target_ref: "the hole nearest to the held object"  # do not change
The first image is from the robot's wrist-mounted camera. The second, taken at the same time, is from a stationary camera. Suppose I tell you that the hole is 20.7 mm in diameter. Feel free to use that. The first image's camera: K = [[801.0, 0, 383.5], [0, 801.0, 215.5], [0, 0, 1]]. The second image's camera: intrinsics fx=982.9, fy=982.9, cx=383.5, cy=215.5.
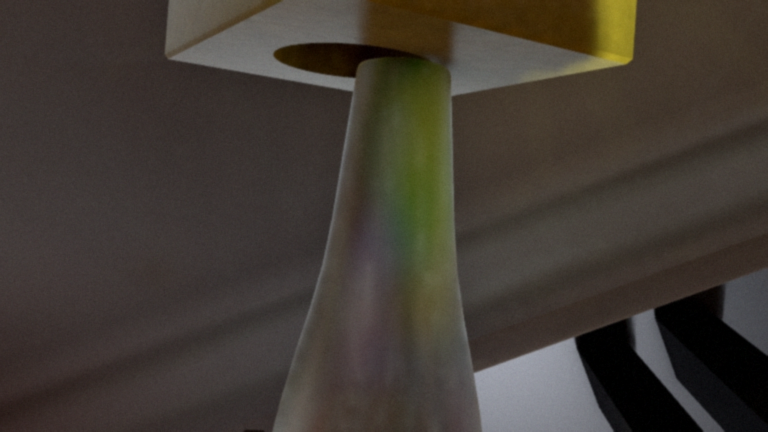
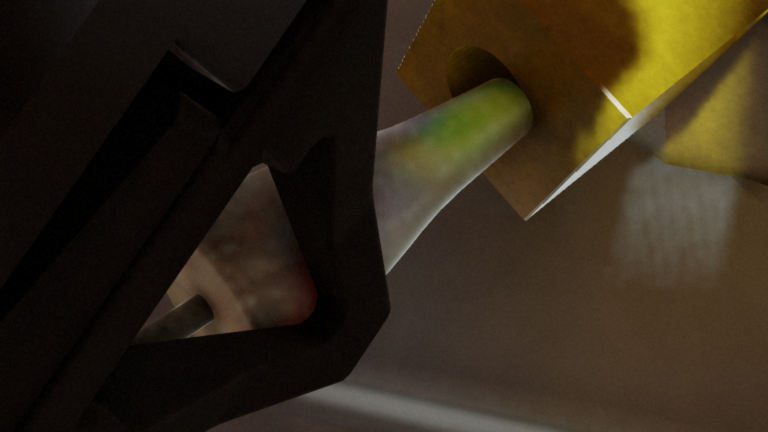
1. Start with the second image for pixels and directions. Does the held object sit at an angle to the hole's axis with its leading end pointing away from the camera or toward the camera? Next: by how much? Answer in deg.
Away, 2°

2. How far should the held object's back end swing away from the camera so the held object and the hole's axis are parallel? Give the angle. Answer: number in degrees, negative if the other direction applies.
+2

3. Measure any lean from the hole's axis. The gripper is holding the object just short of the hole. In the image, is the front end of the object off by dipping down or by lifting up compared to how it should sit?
down

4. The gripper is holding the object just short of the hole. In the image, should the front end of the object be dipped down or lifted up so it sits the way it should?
up

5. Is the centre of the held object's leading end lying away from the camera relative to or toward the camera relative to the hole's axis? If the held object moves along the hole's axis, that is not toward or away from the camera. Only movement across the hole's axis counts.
Toward

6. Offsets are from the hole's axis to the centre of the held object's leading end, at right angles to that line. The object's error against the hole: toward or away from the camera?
Toward

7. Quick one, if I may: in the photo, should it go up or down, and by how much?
Up, 4 mm

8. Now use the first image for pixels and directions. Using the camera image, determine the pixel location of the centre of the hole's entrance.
[354, 62]

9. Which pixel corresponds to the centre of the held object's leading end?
[404, 68]

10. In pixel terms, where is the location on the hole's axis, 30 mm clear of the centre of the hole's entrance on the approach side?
[337, 297]

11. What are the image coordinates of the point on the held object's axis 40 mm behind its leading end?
[381, 387]

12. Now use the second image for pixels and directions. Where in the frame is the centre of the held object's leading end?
[509, 106]

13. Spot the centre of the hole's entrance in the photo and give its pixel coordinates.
[485, 95]

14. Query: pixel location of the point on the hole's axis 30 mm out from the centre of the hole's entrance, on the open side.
[370, 176]

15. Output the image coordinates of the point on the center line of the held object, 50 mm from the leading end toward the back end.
[303, 242]

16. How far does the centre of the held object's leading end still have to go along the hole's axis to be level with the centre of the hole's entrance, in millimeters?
0 mm

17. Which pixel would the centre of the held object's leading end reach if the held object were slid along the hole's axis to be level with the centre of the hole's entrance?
[510, 105]

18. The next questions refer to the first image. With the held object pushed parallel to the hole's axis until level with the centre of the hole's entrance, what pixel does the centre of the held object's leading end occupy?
[404, 65]

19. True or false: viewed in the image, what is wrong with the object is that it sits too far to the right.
True

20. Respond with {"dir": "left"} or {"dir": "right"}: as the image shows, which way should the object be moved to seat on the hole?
{"dir": "left"}
